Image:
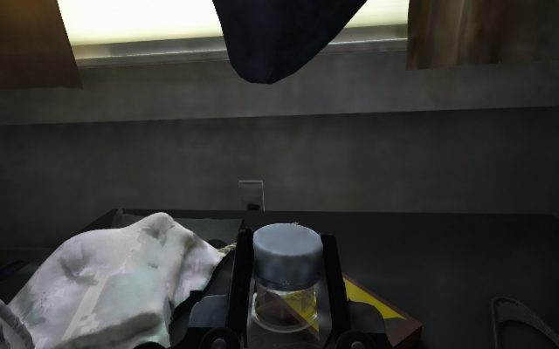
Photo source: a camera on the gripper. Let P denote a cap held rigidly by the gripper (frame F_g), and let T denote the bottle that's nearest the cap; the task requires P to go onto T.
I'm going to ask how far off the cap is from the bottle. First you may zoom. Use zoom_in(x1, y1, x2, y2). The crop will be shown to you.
zoom_in(210, 210, 340, 340)
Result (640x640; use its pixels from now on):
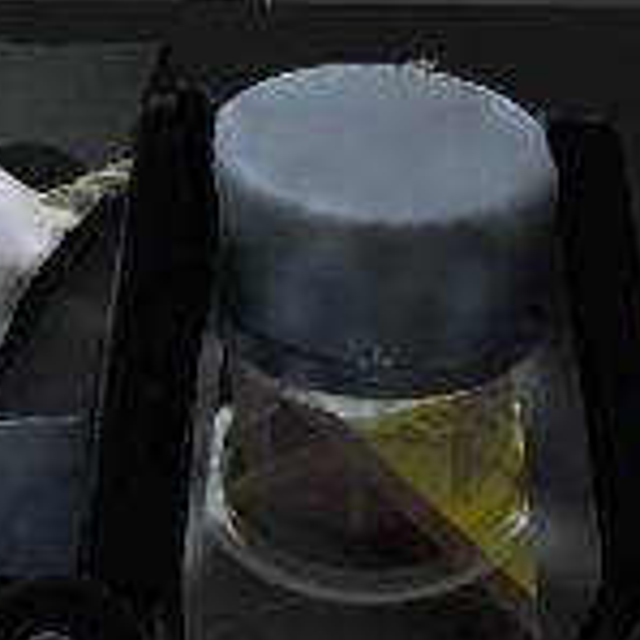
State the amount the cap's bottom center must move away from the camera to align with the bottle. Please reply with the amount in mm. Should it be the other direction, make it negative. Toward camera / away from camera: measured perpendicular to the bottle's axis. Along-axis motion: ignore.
-1.5
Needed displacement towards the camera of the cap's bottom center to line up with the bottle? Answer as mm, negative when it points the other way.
1.5
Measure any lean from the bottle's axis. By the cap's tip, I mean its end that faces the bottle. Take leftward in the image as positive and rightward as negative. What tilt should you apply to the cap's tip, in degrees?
-6°
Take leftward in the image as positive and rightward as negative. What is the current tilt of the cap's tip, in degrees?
6°
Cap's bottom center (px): (372, 291)
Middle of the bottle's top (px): (368, 324)
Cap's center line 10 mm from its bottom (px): (380, 181)
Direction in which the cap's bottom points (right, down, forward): [-0.06, 0.96, 0.28]
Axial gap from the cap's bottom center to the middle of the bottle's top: 2.1 mm
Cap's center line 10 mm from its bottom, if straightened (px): (367, 183)
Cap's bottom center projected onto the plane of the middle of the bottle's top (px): (373, 313)
